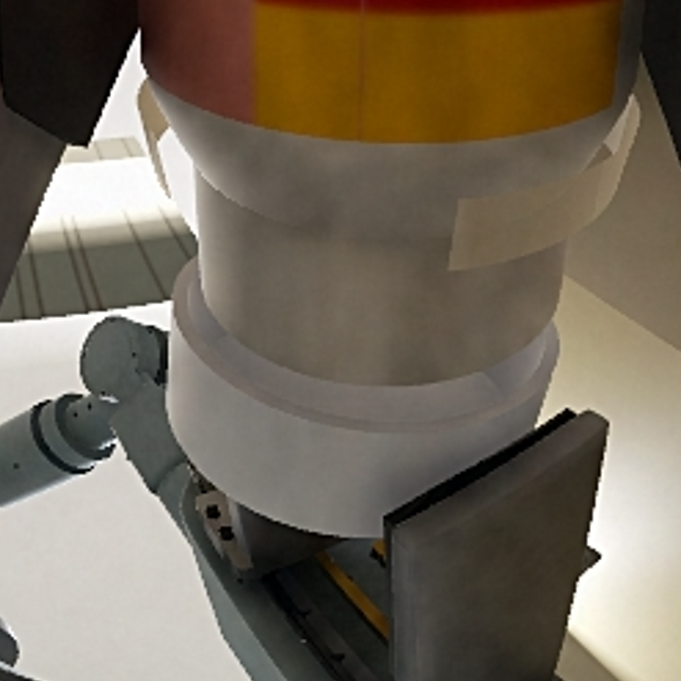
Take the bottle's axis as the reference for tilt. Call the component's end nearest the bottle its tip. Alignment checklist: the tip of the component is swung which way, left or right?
right

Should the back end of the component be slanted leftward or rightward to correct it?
It should be slanted rightward.

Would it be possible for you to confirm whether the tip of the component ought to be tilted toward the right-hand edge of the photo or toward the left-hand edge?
It ought to be tilted toward the left-hand edge.

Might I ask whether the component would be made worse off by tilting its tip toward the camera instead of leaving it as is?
No

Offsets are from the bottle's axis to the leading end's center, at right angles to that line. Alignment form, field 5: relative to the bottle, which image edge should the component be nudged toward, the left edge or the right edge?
Right edge

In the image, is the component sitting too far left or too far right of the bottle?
Left
